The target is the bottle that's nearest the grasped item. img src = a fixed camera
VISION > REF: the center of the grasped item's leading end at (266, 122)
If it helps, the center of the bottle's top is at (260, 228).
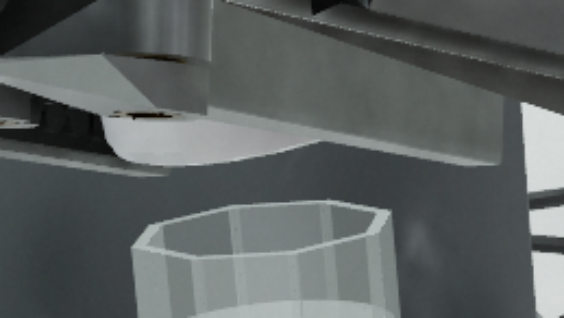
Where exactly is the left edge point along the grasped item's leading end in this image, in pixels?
(112, 154)
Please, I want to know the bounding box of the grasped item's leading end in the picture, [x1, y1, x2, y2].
[112, 75, 419, 171]
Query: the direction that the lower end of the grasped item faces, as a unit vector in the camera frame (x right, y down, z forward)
[0.21, 0.94, 0.28]
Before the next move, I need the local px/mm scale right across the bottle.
9.6
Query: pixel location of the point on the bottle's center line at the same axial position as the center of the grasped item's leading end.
(251, 125)
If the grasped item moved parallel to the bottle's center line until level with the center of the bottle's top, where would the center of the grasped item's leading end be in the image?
(274, 225)
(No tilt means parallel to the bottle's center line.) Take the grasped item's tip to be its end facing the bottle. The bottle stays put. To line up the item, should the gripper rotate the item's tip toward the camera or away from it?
Rotate the tip 3° toward the camera.
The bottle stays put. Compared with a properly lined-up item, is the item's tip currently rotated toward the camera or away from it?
The tip is rotated 3° away from the camera.
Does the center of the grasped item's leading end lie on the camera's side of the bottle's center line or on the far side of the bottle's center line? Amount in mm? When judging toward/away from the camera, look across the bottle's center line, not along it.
1 mm to the far side
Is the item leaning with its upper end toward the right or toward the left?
Its upper end is leaning toward the left.
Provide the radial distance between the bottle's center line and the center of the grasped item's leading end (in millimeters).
2
